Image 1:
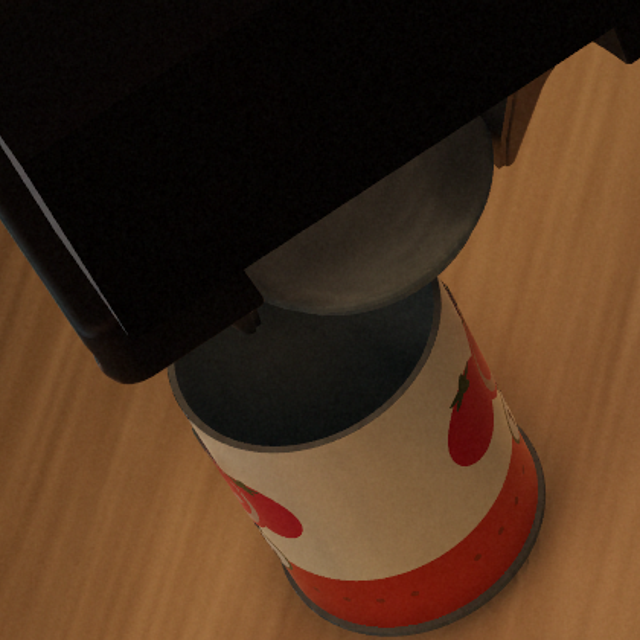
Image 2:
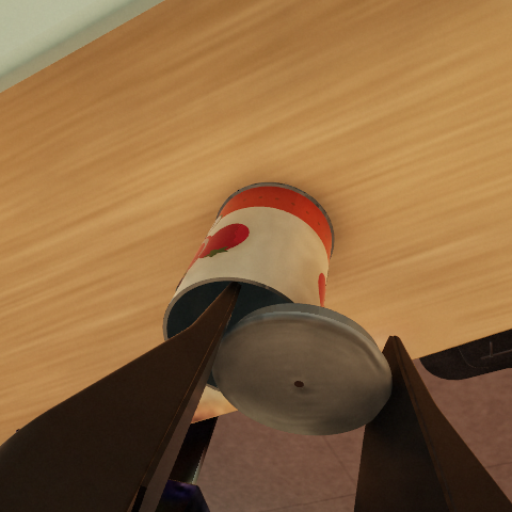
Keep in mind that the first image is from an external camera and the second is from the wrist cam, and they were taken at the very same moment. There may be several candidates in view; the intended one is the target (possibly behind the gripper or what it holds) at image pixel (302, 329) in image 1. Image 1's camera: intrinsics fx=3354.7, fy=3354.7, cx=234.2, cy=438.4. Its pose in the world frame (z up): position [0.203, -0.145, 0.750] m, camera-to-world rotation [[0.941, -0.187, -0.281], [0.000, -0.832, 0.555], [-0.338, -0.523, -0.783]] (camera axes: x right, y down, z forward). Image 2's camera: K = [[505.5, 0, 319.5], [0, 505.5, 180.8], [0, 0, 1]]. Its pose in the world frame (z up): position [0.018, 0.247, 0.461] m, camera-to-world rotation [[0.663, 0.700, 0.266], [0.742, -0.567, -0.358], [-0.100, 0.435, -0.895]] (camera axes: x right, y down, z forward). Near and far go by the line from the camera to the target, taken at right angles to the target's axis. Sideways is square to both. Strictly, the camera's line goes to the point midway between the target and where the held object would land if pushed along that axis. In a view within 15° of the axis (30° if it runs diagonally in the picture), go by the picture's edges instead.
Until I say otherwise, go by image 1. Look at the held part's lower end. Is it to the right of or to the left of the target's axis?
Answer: Right

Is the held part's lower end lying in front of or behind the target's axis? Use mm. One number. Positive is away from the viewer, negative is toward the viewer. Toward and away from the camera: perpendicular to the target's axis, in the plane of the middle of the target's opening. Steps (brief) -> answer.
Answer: Image 1: leading end at (353, 199), target at (302, 329)
Image 2: leading end at (304, 359), target at (238, 340)
Let g be the gap along the axis, d the offset away from image 1's camera, and s the offset to the right in image 1
s ≈ 16.5 mm
In image 1 it looks 13.2 mm out along the axis: 0.64 g + 0.77 d - 0.02 s = 13.2
In image 2 it looks -0.6 mm out along the axis: 0.72 g - 0.69 d + 0.1 s = -0.6
Solving: g = 7.6 mm, d = 11.2 mm
Answer: +11.2

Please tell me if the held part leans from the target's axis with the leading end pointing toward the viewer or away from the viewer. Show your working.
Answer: If it were straight, the held part would be seen about 41° from end-on
It's seen about 35° from end-on
Its back end leans 41 - 35 = 6° toward the viewer, so its leading end points away from the viewer
Answer: Away
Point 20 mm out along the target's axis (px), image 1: (258, 255)
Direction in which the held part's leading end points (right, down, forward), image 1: [0.28, 0.46, 0.84]
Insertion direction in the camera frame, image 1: [0.34, 0.52, 0.78]
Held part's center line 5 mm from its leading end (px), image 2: (301, 375)
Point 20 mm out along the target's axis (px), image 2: (219, 398)
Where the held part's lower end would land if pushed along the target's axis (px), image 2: (307, 338)
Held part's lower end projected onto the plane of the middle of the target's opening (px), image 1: (368, 228)

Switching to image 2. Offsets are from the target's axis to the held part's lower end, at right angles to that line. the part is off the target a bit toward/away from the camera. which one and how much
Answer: toward, 7.2 mm

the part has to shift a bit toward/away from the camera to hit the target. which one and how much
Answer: away, 7.2 mm

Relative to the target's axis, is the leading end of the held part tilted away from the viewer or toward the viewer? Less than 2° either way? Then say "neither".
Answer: Toward

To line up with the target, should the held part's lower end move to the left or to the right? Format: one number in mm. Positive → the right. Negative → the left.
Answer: -18.5
